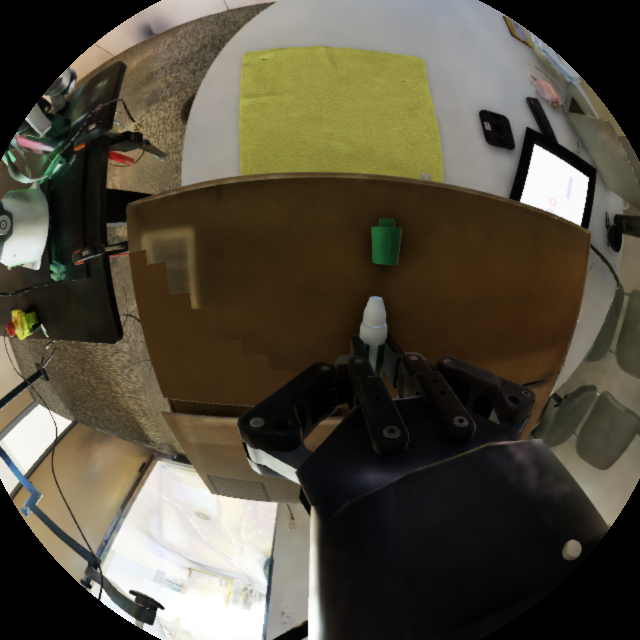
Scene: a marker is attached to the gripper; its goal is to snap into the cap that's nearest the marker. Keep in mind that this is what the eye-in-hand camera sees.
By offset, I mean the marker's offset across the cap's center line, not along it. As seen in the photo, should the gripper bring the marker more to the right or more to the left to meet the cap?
It should bring it more to the right.
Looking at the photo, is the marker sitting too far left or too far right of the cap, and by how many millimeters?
Too far left, 4.3 mm
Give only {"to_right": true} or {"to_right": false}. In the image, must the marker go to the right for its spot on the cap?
{"to_right": true}
